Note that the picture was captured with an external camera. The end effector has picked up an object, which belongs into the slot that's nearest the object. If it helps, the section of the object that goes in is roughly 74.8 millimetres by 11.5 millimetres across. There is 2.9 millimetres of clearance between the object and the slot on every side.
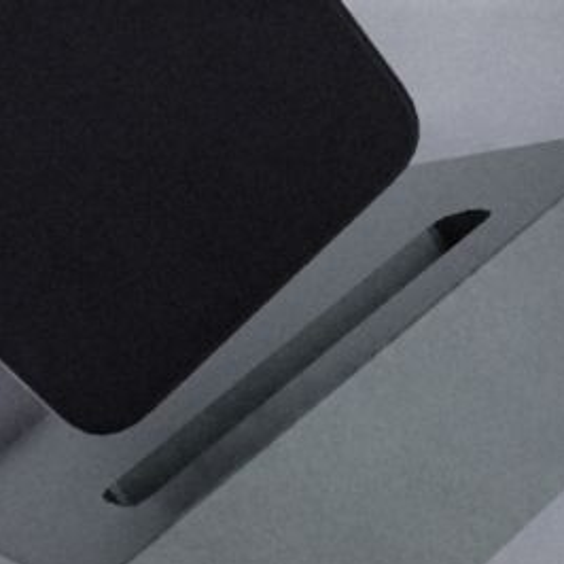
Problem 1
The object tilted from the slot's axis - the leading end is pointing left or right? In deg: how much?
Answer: right, 9 degrees
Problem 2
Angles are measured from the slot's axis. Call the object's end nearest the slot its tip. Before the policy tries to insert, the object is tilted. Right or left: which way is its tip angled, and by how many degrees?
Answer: Right, 9 degrees
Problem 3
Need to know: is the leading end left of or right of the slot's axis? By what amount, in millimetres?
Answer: 0 mm
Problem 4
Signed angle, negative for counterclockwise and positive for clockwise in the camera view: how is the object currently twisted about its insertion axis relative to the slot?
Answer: 15°
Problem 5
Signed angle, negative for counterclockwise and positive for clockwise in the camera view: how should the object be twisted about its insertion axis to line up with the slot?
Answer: -15°
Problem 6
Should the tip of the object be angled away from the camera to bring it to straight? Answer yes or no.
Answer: no
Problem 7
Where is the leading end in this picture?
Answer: (267, 292)
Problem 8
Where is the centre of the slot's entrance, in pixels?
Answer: (303, 348)
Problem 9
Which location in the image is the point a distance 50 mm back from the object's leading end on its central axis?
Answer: (48, 47)
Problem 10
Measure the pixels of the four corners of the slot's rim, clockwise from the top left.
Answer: (95, 497), (445, 212), (502, 206), (134, 510)
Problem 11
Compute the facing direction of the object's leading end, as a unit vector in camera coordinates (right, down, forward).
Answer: [0.60, 0.62, 0.51]
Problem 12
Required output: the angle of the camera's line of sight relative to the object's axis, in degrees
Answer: 67 degrees
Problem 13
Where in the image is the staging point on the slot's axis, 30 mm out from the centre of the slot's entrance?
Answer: (202, 190)
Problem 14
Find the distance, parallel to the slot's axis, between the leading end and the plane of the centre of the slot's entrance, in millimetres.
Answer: 11 mm
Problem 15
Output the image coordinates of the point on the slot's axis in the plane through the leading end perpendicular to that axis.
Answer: (267, 292)
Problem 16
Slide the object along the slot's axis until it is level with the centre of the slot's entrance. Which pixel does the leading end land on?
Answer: (302, 348)
